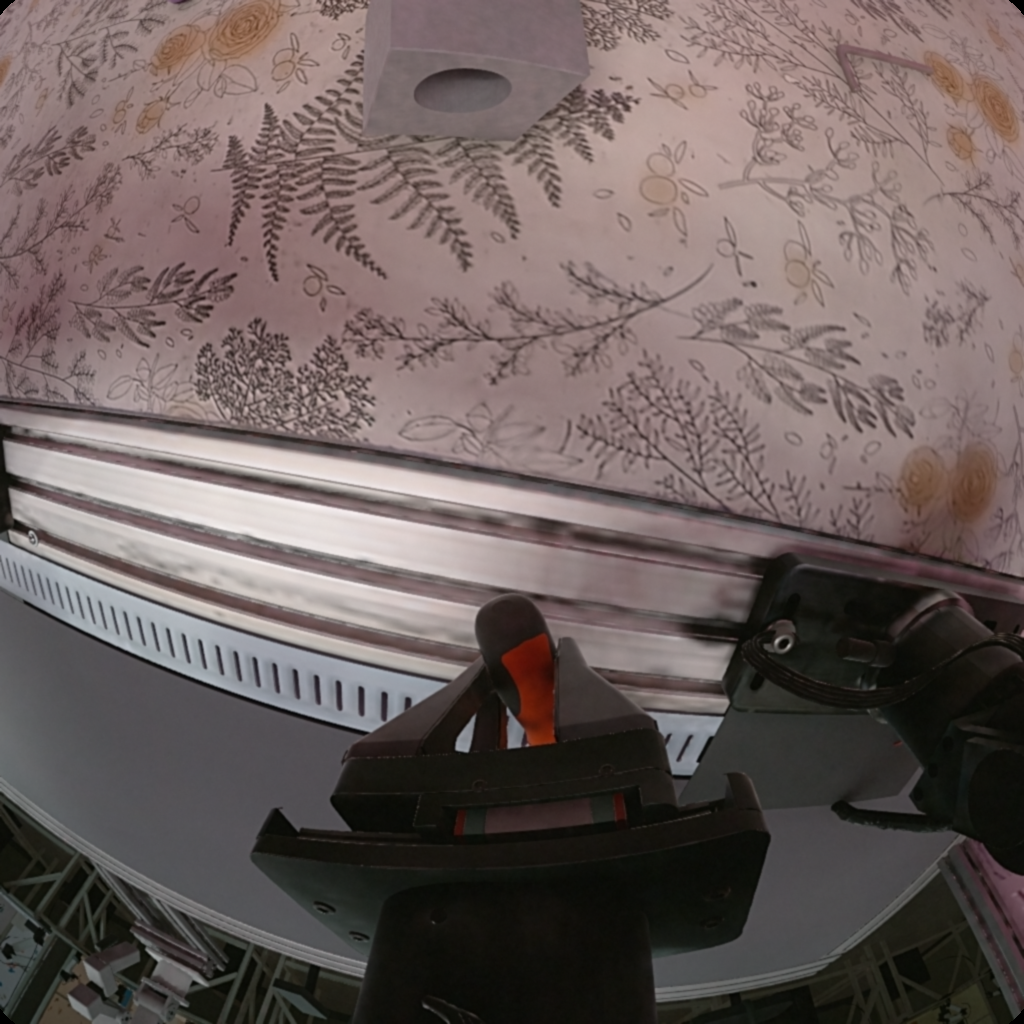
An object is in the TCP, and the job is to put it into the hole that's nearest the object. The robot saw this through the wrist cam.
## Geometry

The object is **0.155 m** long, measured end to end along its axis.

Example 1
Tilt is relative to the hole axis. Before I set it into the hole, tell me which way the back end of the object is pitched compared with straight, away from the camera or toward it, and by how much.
Away from the camera by 8°
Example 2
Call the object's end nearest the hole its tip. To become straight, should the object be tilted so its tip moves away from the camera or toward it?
It should be tilted so its tip moves away from the camera.
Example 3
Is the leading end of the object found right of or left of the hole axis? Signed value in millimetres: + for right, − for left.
2
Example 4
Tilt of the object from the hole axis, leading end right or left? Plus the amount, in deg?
Left, 13 deg
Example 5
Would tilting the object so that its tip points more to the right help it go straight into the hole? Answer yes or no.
yes
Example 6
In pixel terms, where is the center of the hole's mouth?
(462,92)
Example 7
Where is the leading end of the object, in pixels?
(502,606)
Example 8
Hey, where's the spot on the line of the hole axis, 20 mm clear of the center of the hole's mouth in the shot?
(465,152)
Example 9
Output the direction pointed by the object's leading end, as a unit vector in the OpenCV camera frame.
[-0.26, -0.86, -0.44]
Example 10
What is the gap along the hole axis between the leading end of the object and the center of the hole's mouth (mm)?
149 mm
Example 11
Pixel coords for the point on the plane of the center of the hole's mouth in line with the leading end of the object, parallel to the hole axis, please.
(469,92)
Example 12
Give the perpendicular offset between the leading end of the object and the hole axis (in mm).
2 mm
